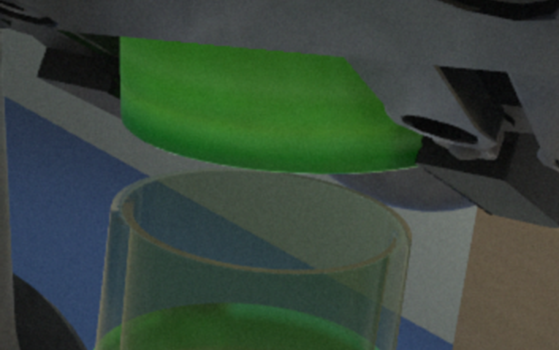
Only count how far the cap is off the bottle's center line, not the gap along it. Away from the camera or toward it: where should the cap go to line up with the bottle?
Toward it

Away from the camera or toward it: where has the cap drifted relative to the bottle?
Away from it

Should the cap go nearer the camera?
Yes

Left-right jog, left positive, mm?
2.4 mm

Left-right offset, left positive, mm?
-2.4 mm

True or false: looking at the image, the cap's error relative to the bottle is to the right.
True

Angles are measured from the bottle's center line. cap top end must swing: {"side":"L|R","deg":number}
{"side":"R","deg":5}

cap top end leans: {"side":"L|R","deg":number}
{"side":"L","deg":5}
